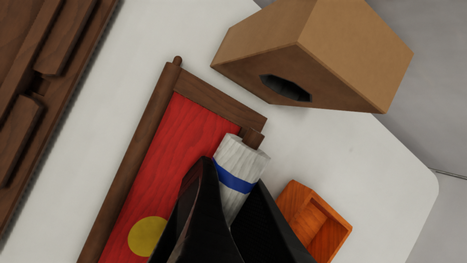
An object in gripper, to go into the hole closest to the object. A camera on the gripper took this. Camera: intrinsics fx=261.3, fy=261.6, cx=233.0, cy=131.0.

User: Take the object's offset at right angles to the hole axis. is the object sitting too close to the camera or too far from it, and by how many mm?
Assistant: too close to the camera, 3.7 mm

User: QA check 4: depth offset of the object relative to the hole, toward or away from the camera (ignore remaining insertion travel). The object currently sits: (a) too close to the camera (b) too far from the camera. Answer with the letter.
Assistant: a

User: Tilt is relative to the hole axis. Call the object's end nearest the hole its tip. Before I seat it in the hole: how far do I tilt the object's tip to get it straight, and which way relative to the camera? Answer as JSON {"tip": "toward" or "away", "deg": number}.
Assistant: {"tip": "away", "deg": 9}

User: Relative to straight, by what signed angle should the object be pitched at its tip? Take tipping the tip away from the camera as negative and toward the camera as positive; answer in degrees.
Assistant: -9°

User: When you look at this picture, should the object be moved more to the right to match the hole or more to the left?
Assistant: right

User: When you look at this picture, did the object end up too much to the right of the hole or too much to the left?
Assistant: left
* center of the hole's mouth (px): (285, 88)
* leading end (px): (257, 131)
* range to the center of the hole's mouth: 13.9 cm
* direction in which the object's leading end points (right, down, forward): [0.50, -0.86, -0.11]
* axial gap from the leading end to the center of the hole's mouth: 0.0266 m
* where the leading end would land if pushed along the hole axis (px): (280, 84)
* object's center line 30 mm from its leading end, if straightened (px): (230, 186)
